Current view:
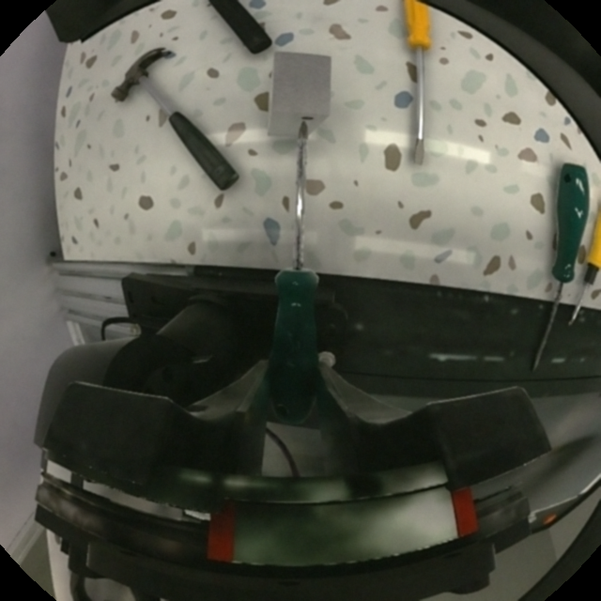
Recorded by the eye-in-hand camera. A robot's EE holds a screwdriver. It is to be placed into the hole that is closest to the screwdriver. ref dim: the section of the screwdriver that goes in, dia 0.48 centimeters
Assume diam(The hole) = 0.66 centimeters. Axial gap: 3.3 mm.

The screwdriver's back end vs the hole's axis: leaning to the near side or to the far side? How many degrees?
near side, 8.9°

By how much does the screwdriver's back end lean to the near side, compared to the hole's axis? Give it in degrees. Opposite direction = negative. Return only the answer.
+8.9

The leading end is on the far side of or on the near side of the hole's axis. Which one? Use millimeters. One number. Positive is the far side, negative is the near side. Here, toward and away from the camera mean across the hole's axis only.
-6.8

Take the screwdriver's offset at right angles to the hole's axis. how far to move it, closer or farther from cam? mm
farther, 6.8 mm

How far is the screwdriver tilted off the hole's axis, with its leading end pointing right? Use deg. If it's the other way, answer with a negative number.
+0.5
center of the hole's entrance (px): [307, 118]
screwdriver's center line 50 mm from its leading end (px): [299, 220]
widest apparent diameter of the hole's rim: 13 px
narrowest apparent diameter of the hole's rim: 3 px
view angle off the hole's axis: 74.9°
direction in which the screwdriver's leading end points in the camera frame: [0.04, -0.96, -0.26]
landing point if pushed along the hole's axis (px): [304, 114]
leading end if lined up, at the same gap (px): [307, 124]
